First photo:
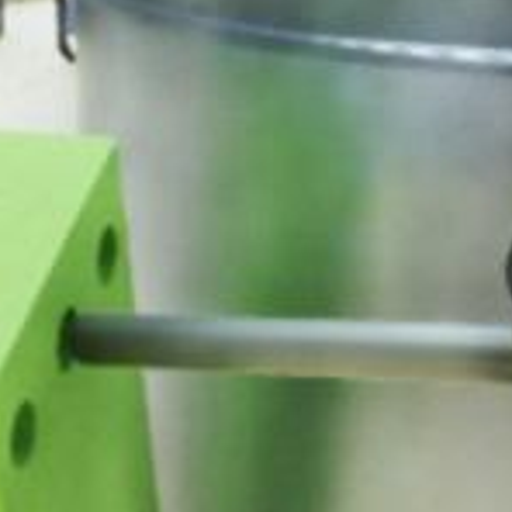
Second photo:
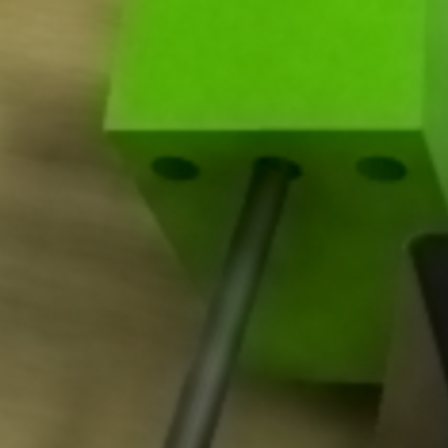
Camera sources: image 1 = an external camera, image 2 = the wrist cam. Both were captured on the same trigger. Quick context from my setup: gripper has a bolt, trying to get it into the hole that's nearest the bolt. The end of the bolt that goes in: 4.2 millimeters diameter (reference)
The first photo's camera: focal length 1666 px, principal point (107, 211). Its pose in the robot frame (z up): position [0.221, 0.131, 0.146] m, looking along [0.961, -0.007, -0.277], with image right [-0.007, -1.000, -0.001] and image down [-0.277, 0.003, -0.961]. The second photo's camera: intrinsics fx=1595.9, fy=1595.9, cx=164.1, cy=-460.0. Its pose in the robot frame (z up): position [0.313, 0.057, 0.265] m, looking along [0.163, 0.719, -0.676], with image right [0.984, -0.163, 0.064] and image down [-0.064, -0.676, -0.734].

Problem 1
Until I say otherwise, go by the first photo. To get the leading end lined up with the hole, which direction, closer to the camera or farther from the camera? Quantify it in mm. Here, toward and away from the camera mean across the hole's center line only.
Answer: 0.4 mm farther

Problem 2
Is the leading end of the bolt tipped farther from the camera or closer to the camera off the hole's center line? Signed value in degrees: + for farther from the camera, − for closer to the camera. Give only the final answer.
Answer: 13

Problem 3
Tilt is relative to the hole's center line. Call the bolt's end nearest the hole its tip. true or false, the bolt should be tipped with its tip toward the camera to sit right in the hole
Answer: true
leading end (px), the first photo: (74, 339)
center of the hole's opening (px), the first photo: (67, 340)
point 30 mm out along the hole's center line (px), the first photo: (438, 380)
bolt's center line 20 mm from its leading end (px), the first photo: (302, 347)
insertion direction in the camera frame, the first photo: [-0.95, -0.08, 0.29]
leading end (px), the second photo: (272, 173)
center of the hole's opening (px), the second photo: (276, 168)
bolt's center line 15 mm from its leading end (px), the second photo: (234, 296)
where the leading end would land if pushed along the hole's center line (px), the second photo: (273, 167)
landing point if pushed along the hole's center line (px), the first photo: (66, 338)
